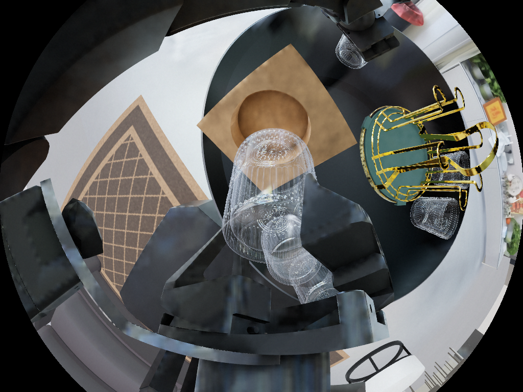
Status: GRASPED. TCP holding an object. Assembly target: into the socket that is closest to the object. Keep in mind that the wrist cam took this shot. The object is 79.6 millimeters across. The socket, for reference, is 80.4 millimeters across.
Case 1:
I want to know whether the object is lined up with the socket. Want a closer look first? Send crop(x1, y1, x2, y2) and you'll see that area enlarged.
crop(100, 30, 350, 280)
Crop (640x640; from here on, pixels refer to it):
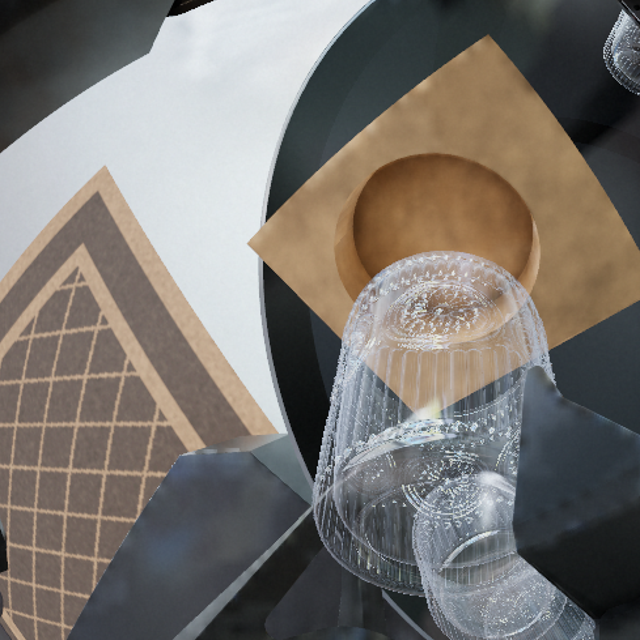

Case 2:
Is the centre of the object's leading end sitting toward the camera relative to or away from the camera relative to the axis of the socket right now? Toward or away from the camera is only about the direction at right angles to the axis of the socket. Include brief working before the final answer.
Leading end at (444,341), socket at (435,255)
Gap along the axis ≈ 7.5 mm
Pushed straight in, it lands at (445,332)
Its miss has a component of 73.0 px away from the camera
Scale that way ≈ 2.23 px/mm
Offset = 73.0 / 2.23 = 32.7 mm
=> Away

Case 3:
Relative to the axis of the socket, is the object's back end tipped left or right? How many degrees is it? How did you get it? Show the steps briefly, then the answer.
Leading end at (444,341)
50 mm back along its center line: (444,420)
If it were straight, that would be at (430,419)
The difference has a component of 13.6 px right
At about 3.13 px/mm, that's 13.6 / 3.13 = 4.3 mm
Its back end leans asin(4.3 / 50) = 5° that way, so its leading end points left
=> Right, 5°

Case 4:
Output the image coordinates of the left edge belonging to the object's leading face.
(348,325)

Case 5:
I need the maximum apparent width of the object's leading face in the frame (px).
192 px

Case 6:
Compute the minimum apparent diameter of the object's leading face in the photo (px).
165 px

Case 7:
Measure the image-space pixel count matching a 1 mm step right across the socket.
2.6

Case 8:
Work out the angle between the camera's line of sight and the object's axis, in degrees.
30°

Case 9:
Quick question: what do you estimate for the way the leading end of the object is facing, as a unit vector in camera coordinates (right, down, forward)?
[0.05, -0.65, 0.76]
